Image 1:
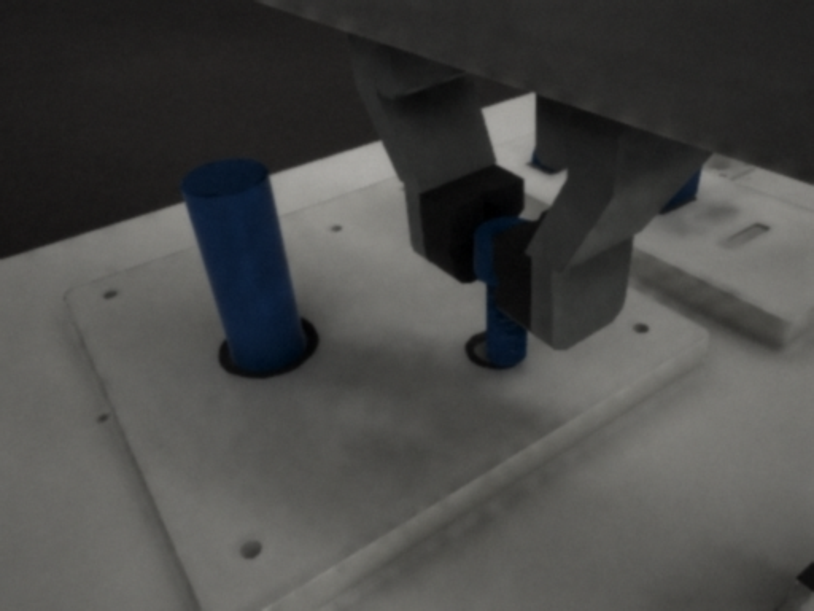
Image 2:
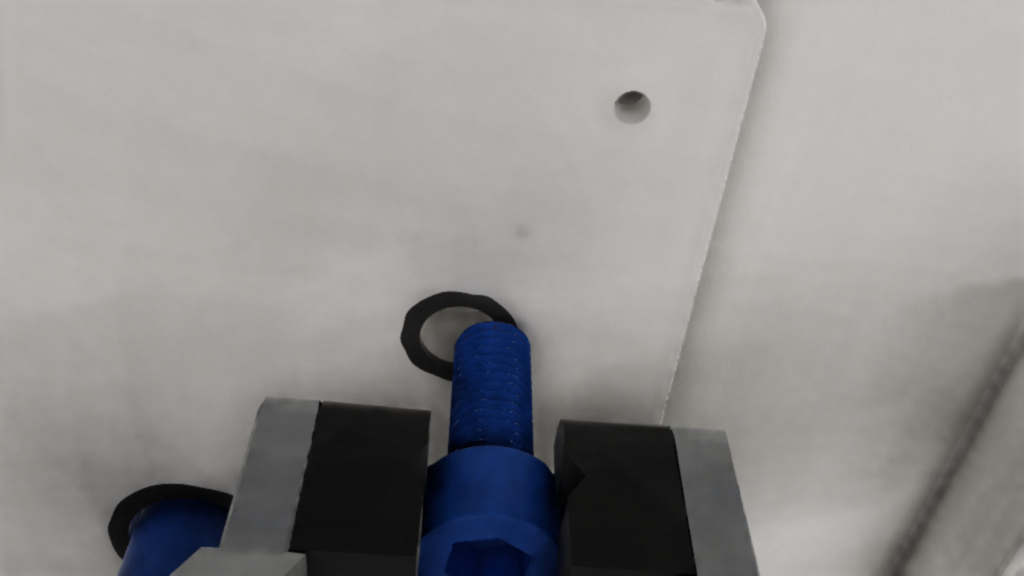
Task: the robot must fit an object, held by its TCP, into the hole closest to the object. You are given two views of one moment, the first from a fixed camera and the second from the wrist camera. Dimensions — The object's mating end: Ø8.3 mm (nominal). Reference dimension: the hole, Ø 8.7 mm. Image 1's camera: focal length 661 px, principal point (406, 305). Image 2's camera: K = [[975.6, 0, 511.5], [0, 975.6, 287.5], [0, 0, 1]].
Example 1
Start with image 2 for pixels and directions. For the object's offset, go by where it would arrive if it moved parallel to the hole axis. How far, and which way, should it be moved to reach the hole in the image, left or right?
3.5 mm left
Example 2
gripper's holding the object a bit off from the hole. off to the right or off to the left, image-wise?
to the right
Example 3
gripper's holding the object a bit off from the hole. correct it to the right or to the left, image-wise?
to the left
